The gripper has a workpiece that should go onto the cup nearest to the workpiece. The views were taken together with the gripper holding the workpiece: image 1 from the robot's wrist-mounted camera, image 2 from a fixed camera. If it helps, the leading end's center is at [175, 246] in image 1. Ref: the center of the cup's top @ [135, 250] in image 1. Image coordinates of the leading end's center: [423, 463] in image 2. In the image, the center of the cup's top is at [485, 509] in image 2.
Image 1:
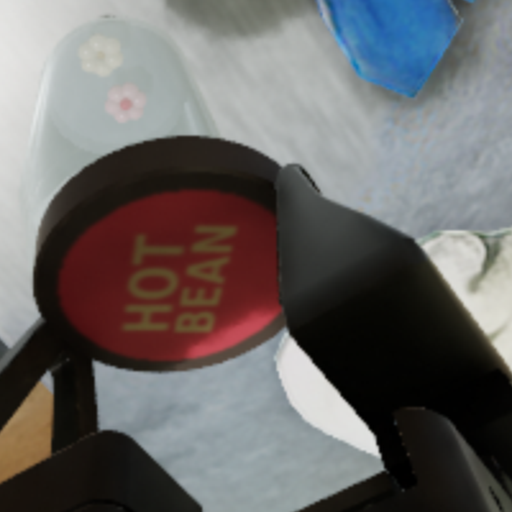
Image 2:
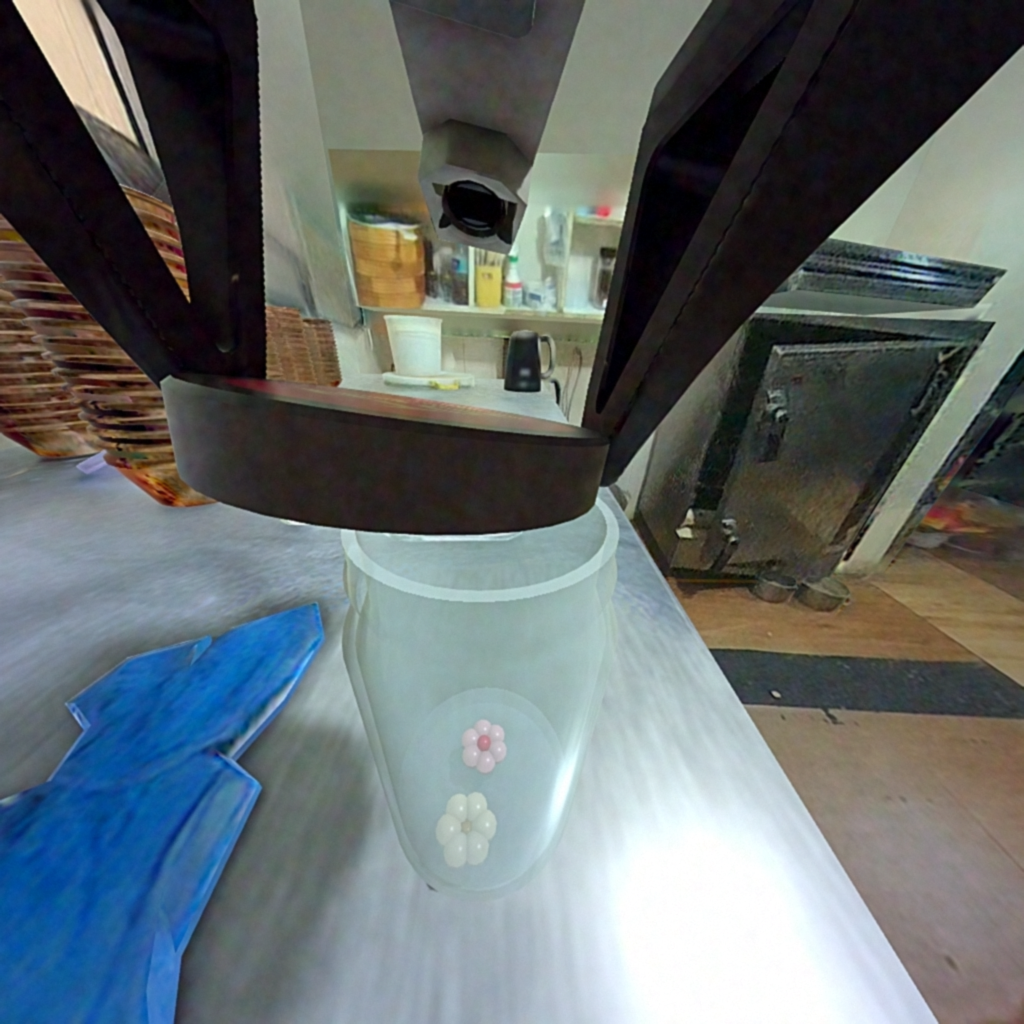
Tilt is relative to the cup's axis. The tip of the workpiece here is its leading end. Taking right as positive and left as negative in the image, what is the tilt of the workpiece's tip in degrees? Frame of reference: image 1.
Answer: 1.9°
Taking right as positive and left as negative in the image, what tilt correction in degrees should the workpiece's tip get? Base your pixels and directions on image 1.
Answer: -1.9°
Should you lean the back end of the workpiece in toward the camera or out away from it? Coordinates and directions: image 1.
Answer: toward
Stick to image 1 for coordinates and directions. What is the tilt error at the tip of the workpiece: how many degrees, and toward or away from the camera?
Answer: 10.4° toward the camera
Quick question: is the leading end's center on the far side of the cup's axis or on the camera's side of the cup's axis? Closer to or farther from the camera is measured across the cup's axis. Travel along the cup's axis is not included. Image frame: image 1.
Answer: camera's side
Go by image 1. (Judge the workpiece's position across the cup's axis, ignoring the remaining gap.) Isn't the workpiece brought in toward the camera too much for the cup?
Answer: Yes
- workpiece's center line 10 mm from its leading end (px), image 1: [180, 277]
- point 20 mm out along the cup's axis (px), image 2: [485, 421]
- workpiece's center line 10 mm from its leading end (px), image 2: [426, 414]
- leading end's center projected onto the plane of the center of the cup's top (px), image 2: [427, 511]
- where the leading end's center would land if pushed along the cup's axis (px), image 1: [169, 220]
